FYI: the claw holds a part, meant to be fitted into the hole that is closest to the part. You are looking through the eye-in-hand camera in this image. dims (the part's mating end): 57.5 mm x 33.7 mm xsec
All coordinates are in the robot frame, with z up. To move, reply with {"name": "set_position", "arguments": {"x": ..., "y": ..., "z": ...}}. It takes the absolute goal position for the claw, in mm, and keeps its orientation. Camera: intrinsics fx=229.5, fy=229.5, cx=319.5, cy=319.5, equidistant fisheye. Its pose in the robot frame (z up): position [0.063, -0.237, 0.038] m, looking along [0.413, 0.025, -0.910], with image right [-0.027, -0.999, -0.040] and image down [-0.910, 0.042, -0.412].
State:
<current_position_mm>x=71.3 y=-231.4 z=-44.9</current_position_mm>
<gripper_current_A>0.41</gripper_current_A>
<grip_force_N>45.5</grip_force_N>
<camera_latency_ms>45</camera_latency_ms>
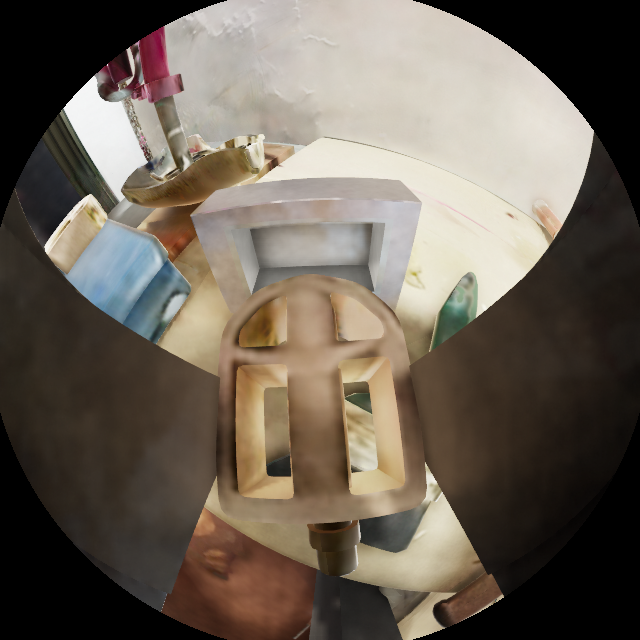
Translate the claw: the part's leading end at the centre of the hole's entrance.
{"name": "set_position", "arguments": {"x": 86.2, "y": -231.8, "z": -38.1}}
